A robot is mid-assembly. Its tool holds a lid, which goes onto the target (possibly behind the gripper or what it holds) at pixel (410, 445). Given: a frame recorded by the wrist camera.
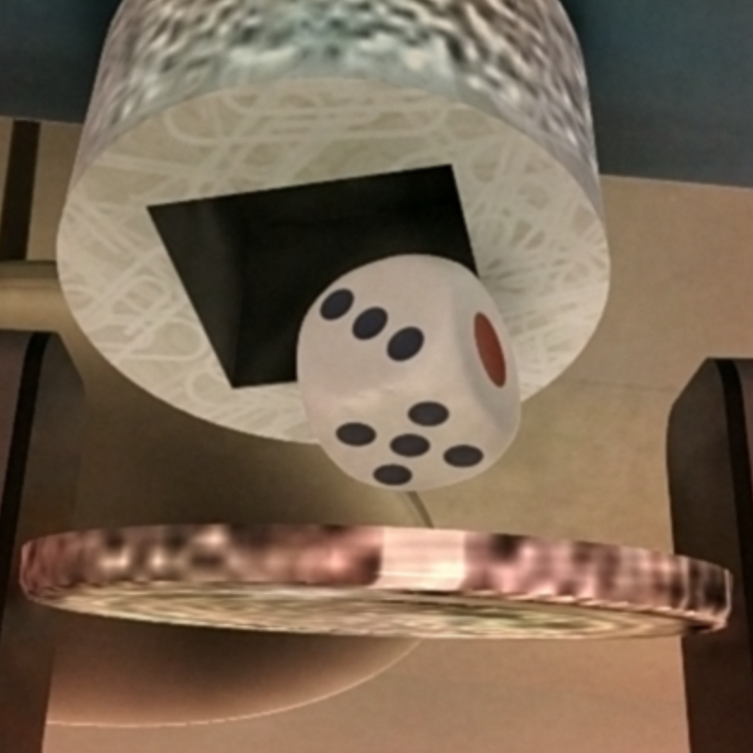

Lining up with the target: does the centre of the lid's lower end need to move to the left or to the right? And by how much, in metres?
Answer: 0.0033 m right
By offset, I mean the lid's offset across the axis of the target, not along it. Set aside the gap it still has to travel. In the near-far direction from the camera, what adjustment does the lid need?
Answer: Move it farther from the camera.
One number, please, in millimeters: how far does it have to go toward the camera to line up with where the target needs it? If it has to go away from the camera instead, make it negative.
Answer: -3.2 mm
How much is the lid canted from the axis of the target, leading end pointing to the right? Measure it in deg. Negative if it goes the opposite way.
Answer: 1
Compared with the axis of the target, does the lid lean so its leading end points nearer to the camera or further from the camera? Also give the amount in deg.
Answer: 24° nearer
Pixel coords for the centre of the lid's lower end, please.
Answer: (372, 570)
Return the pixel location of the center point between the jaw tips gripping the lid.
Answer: (377, 398)
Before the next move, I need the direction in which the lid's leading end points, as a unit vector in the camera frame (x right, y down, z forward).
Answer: [0.04, -0.94, 0.34]
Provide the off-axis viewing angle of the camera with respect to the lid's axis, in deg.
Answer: 85
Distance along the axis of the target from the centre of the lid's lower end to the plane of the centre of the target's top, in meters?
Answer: 0.0152 m
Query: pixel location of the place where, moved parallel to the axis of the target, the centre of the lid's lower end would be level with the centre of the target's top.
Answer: (376, 425)
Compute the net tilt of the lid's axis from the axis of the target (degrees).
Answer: 24
